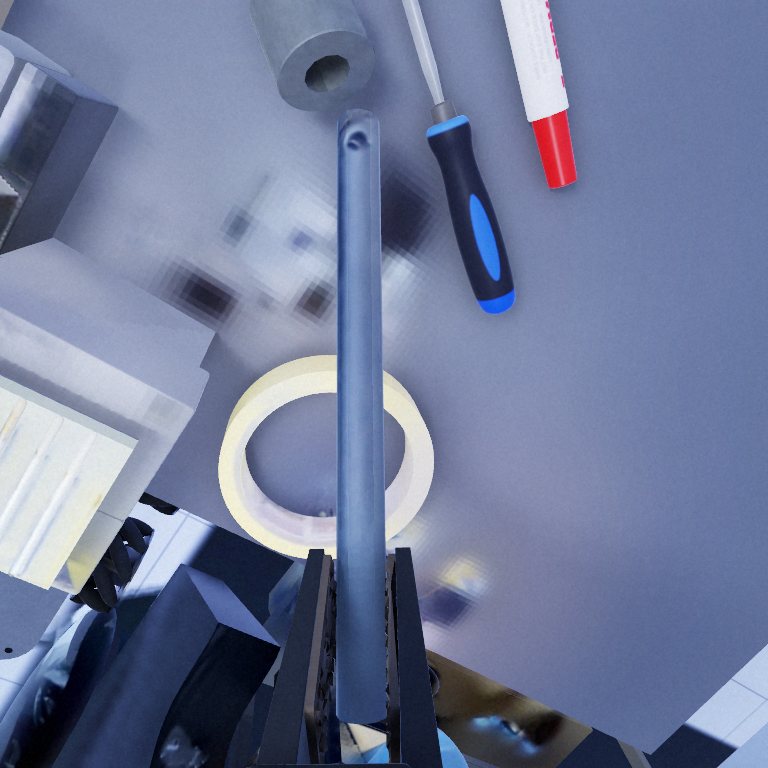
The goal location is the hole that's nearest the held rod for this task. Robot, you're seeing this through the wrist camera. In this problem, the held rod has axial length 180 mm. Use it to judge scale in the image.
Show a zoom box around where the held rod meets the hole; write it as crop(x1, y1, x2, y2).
crop(240, 0, 520, 280)
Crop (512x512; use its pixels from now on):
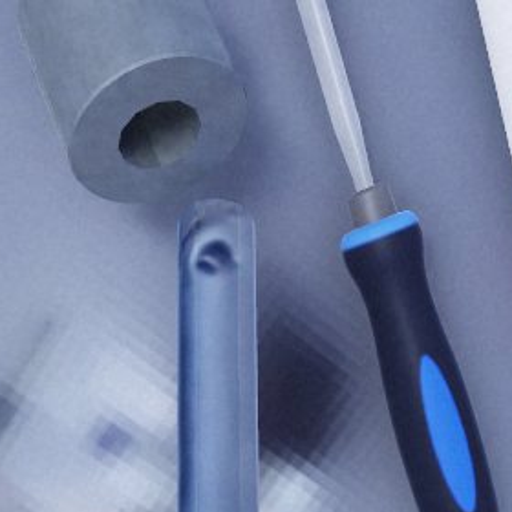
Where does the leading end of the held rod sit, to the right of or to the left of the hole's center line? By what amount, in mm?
3.3 mm right
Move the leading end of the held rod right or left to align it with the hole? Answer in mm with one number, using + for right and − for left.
-3.3
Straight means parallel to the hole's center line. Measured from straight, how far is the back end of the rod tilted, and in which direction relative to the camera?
5°, toward the camera
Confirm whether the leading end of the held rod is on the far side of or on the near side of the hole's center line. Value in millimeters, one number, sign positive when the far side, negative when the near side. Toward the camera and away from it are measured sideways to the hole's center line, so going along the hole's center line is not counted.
5.4
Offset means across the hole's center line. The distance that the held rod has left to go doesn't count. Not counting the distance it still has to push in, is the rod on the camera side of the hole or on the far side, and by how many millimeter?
On the far side, 5.4 mm.
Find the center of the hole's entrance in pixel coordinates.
x=159, y=135
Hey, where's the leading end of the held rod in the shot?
x=216, y=224
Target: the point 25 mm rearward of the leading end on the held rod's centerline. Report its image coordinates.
x=217, y=349
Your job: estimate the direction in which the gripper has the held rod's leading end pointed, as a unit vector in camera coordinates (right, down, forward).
[-0.01, -0.98, 0.19]
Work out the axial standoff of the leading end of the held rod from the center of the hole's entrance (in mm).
17.1
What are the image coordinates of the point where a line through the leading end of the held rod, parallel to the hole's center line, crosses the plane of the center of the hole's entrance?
x=184, y=147
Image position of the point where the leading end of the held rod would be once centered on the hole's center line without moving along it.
x=192, y=215
